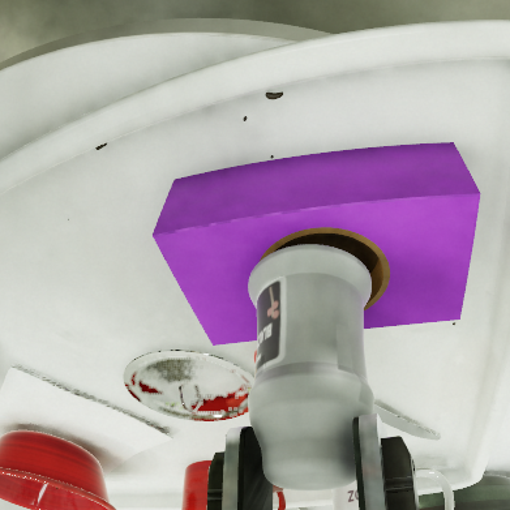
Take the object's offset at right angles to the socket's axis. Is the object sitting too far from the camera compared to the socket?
No
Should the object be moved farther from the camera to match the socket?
Yes
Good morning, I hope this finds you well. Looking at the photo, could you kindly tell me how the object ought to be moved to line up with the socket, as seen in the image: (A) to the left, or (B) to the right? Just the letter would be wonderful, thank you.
B
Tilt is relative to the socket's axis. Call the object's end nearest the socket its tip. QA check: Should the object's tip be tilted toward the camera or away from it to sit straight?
The tip should be tilted 5° away from the camera.
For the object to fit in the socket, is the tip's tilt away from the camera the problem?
No
